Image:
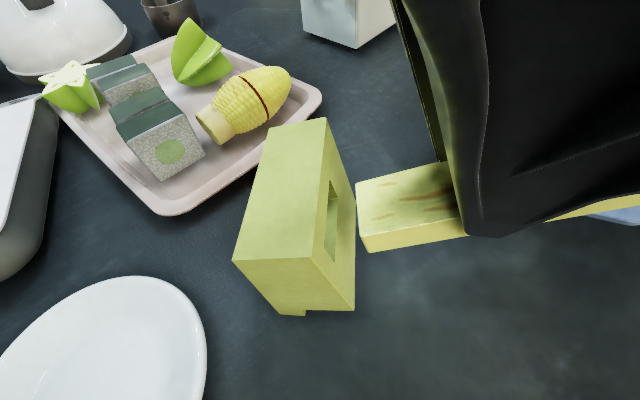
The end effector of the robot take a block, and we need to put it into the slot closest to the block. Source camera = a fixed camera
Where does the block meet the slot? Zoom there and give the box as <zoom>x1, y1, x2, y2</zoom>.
<zoom>250, 90, 480, 320</zoom>
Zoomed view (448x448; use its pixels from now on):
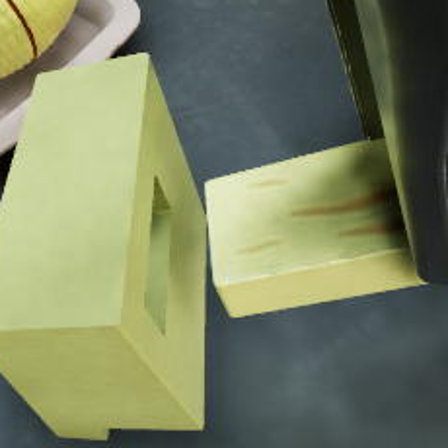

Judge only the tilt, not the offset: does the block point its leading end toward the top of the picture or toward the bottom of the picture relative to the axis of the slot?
down

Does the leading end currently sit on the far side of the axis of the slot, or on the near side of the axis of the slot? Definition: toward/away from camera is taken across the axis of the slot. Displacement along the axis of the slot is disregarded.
far side

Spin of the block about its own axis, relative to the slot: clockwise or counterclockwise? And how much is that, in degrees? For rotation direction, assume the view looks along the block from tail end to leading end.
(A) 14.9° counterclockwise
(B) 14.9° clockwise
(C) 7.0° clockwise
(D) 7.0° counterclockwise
C

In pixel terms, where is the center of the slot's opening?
(159, 252)

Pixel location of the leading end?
(215, 246)

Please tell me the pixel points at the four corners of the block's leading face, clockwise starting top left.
(203, 180), (217, 216), (228, 319), (212, 286)

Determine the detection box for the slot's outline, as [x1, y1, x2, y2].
[143, 172, 171, 337]

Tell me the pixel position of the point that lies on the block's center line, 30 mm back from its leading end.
(386, 209)

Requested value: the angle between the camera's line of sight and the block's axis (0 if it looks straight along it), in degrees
80.8°

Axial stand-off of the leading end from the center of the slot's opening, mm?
9.1 mm

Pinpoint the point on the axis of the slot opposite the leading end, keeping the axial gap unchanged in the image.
(209, 248)

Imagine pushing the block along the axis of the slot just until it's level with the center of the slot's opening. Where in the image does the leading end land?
(167, 250)
